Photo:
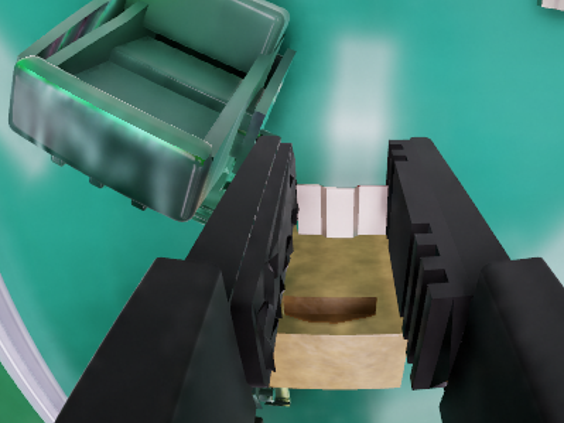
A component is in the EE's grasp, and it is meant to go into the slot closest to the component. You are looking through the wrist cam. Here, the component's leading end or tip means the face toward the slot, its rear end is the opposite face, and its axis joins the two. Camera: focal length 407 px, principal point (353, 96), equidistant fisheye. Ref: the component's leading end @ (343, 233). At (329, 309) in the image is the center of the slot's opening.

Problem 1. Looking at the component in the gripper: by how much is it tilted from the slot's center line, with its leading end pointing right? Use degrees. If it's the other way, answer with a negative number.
0

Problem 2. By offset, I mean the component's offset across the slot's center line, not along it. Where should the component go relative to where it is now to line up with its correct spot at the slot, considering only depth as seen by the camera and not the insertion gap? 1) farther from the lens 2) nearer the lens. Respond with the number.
1

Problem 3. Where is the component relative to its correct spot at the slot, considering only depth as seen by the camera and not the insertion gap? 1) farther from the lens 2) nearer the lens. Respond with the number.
2

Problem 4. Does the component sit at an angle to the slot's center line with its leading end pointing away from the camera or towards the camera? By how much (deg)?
0°
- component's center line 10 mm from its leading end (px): (344, 185)
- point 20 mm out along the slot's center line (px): (328, 244)
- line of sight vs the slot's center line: 44°
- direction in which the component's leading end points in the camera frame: [-0.02, 0.96, 0.28]
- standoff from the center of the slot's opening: 28.4 mm
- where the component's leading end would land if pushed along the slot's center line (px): (342, 334)
